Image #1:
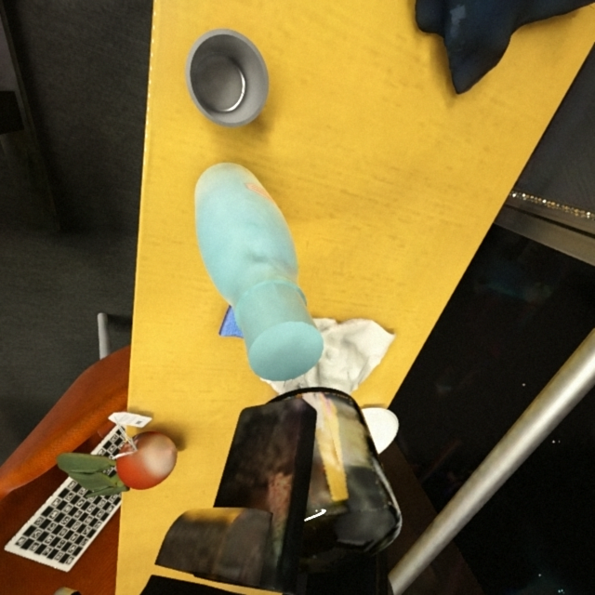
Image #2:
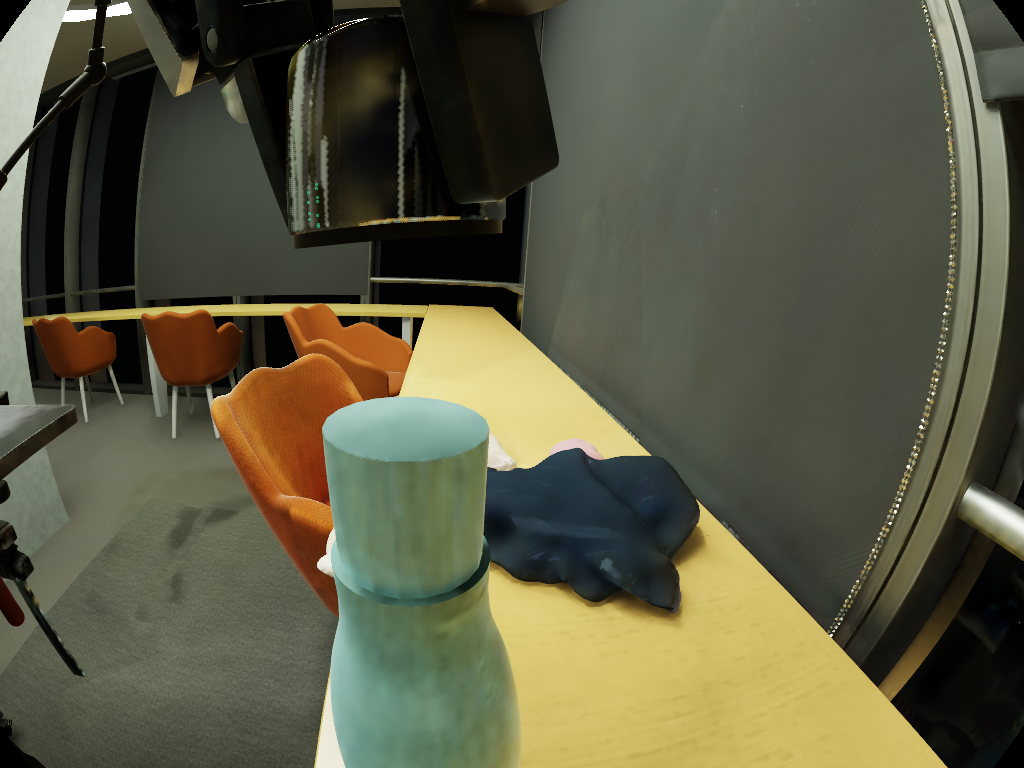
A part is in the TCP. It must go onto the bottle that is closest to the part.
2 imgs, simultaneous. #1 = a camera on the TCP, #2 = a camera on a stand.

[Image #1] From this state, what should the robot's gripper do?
Swing the part's back end 7° right and 2° towards the camera, pivoting on its leading end. Move the part 0.23 cm right. Then guide it straight on.
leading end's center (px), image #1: (305,423)
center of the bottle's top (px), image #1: (287,353)
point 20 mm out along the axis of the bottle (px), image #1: (300,389)
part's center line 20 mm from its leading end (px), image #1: (318,488)
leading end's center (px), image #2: (397,238)
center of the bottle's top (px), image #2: (406,422)
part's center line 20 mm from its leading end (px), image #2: (395,127)
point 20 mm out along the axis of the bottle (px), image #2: (407,317)
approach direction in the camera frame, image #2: [-0.07, 0.96, 0.27]
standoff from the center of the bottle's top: 3.38 cm
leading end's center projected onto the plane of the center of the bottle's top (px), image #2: (394,423)
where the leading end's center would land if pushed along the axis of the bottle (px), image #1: (281,355)
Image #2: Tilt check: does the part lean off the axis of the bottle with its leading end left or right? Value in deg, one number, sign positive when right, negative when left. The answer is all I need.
6
